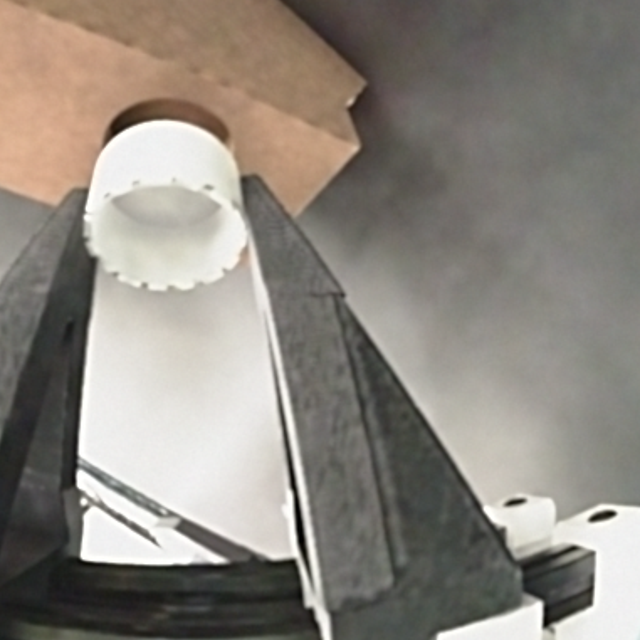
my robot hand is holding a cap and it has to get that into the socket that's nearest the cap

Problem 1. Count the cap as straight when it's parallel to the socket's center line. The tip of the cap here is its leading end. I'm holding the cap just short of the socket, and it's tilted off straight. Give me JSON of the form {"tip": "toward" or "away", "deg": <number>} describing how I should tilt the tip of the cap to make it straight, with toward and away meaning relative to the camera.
{"tip": "toward", "deg": 4}

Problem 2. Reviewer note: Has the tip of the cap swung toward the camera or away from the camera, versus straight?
The tip has swung 4° away from the camera.

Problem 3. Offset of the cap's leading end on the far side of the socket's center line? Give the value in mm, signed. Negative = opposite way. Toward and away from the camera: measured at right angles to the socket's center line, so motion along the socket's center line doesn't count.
-3.8

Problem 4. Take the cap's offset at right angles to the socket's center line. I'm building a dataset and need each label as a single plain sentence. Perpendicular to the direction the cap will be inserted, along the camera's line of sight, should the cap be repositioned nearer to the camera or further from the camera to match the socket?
It should be repositioned further from the camera.

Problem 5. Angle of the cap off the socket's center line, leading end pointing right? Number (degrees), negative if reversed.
-1
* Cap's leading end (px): (167, 177)
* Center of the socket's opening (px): (167, 151)
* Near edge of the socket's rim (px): (171, 97)

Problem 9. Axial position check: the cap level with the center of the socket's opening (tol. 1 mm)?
No
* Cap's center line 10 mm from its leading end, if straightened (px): (165, 212)
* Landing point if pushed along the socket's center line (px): (170, 139)
